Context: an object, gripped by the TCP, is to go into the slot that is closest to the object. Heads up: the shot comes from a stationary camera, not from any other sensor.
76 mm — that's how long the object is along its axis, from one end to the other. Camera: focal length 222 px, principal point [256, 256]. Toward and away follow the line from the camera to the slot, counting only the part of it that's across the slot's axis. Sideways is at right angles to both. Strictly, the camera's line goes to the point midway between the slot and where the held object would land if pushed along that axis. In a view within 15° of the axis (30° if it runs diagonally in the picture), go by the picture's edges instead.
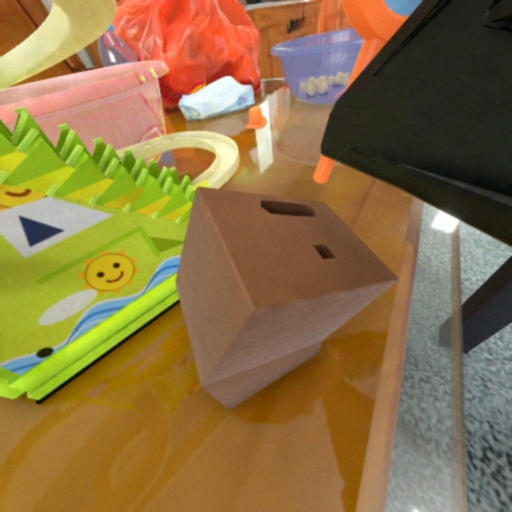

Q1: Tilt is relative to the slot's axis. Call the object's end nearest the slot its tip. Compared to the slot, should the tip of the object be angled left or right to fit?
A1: Left.
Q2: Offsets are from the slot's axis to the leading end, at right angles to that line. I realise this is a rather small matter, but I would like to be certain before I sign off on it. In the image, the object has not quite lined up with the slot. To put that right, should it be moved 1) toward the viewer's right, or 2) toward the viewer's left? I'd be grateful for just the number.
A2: 2
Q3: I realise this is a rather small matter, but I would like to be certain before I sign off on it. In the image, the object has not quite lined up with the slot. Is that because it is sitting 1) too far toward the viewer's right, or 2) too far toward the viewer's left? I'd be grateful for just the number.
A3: 1
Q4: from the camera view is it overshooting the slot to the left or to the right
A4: to the right
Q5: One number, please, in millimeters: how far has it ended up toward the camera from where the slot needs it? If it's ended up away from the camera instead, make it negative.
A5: -1.8 mm
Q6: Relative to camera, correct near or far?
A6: Near
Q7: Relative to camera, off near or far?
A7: Far
